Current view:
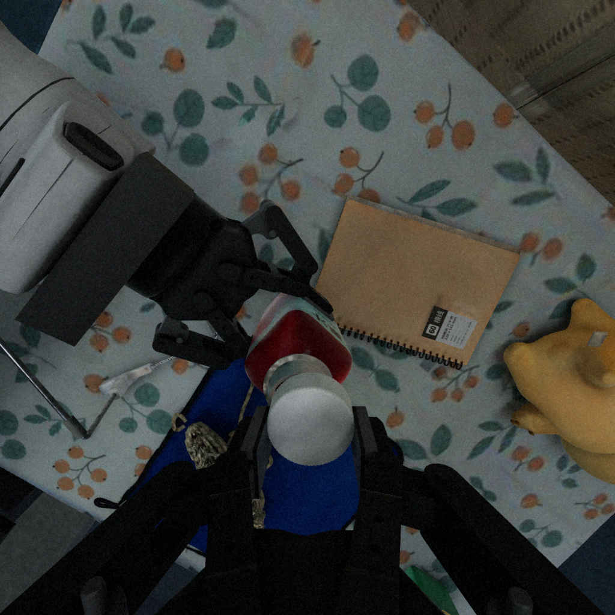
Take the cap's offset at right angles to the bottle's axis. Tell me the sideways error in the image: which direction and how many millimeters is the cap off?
Right, 6.1 mm
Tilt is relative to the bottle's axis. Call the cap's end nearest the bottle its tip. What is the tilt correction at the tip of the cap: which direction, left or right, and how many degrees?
Left, 3.4°
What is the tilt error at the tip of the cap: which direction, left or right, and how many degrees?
Right, 3.4°
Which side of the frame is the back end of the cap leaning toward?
Left
